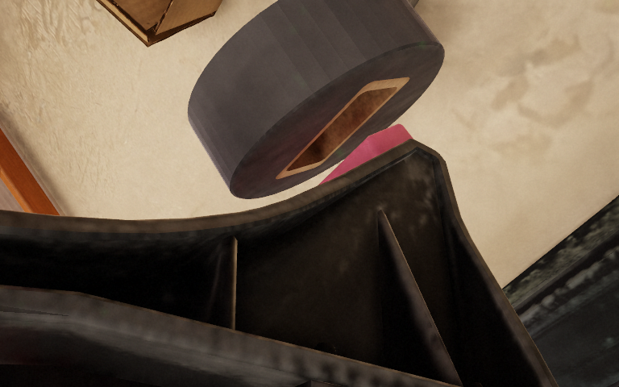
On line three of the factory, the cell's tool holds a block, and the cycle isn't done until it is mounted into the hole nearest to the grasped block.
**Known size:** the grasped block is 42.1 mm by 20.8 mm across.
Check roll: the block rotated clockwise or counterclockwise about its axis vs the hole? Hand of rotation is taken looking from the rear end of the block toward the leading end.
Counterclockwise
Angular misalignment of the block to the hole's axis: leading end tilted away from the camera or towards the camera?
Towards
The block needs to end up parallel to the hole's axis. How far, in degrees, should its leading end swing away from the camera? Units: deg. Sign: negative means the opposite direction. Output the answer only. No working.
3
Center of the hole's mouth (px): [339, 131]
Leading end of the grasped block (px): [345, 165]
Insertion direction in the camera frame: [-0.53, -0.83, 0.20]
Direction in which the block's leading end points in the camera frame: [-0.57, -0.80, 0.16]
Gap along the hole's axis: 10.9 mm
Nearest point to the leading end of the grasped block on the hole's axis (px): [357, 157]
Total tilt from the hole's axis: 4°
